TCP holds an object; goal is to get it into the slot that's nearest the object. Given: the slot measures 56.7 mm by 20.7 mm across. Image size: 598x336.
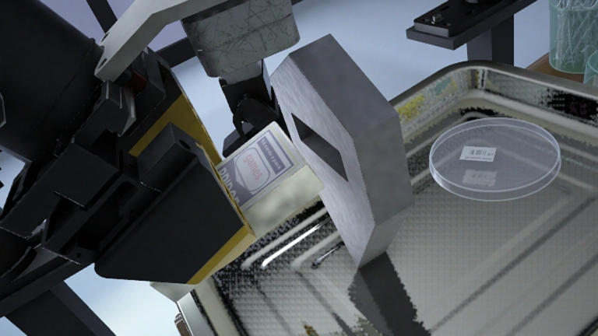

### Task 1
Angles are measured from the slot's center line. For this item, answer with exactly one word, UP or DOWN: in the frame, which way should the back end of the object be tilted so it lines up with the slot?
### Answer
UP
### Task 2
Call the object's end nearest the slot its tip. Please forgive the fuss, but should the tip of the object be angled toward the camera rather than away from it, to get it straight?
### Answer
No
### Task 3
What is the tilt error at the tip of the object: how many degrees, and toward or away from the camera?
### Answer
14° toward the camera
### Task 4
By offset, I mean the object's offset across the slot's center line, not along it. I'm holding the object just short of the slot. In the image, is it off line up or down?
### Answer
up
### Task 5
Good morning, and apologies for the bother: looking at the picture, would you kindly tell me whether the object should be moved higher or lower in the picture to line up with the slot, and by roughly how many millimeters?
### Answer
Lower, by 2.1 mm
